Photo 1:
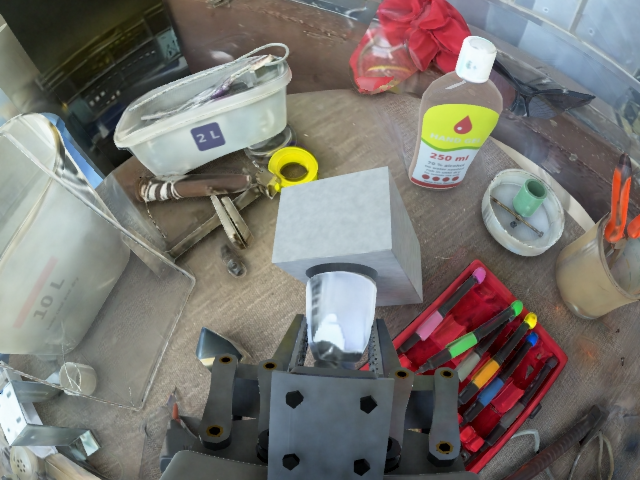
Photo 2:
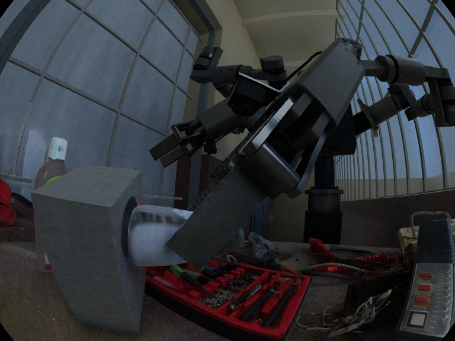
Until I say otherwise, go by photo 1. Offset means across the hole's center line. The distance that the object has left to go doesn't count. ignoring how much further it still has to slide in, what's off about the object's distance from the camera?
it's too far

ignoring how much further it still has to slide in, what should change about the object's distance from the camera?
make it closer
